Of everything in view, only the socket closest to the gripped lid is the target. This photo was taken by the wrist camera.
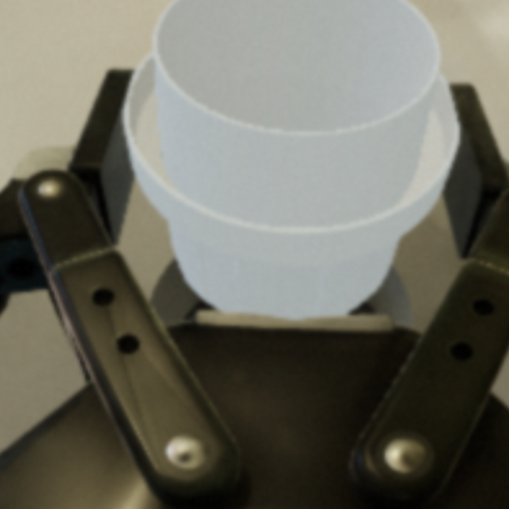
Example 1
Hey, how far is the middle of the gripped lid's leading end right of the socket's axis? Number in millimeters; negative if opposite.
2.1
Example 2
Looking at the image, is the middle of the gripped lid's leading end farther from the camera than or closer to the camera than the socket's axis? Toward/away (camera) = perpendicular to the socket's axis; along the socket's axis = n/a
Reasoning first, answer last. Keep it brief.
Leading end at (283, 236), socket at (279, 322)
Gap along the axis ≈ 4.8 mm
Pushed straight in, it lands at (283, 245)
Its miss has a component of 76.4 px farther from the camera
Scale that way ≈ 3.35 px/mm
Offset = 76.4 / 3.35 = 22.8 mm
So: farther
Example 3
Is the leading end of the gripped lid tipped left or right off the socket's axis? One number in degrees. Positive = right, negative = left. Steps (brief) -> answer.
Leading end at (283, 236)
50 mm back along its center line: (293, 91)
If it were straight, that would be at (278, 109)
The difference has a component of 16.7 px right
At about 4.77 px/mm, that's 16.7 / 4.77 = 3.5 mm
Its top leans asin(3.5 / 50) = 4° that way, so its leading end points left
So: -4
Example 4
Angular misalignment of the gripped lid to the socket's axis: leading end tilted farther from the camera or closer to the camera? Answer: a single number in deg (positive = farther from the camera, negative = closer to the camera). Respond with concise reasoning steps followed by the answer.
If it were straight, the gripped lid would be seen about 32° from end-on
It's seen about 38° from end-on
Its top leans 38 - 32 = 6° farther from the camera, so its leading end points closer to the camera
So: -6
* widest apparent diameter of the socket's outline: 269 px
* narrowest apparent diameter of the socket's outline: 236 px
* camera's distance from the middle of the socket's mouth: 17.3 cm
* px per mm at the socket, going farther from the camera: 3.5
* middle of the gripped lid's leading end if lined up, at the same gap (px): (278, 314)
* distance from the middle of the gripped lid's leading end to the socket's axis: 22.9 mm
